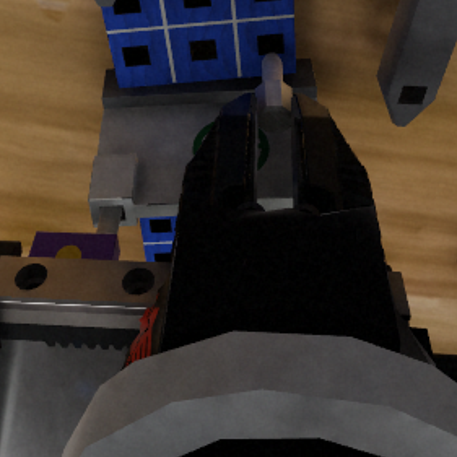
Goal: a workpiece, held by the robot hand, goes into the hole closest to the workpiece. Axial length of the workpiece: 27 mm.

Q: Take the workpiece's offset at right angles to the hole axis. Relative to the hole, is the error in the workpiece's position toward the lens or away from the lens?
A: Away from the lens
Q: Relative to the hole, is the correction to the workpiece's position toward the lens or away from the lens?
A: Toward the lens
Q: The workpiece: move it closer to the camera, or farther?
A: Closer
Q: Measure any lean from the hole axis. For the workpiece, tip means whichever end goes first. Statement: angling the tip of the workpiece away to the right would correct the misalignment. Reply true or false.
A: false
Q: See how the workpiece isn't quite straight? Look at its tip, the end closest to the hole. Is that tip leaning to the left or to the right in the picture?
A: Right
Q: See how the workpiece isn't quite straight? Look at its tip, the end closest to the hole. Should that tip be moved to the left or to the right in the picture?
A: Left
